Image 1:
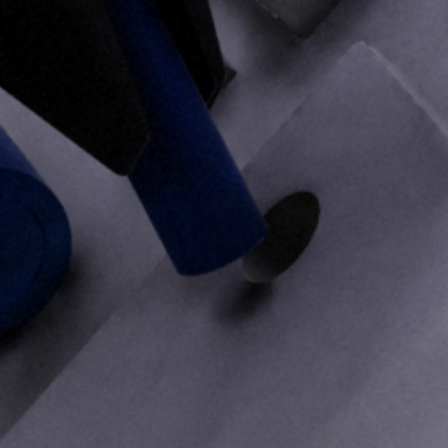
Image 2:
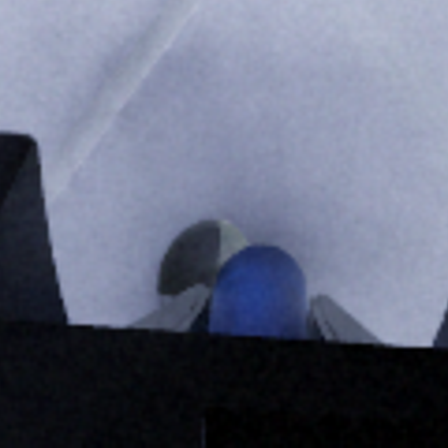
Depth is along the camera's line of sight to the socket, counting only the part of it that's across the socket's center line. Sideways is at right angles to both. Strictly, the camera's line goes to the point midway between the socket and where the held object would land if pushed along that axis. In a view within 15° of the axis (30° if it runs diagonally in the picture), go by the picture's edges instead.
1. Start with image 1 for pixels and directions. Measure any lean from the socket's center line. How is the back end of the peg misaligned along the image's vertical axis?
Tilted up
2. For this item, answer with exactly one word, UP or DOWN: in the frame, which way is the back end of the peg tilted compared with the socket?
UP
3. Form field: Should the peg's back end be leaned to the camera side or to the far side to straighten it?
The back end should be leaned 11.8° to the camera side.
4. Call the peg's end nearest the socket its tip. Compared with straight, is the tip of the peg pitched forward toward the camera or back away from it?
The tip is pitched forward toward the camera.
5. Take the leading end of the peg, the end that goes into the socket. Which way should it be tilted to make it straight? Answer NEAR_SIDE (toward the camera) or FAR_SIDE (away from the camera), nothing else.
FAR_SIDE
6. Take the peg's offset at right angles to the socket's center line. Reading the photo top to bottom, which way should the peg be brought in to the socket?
Toward the top
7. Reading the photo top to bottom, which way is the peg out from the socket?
Toward the bottom
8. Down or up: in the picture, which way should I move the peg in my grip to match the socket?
up
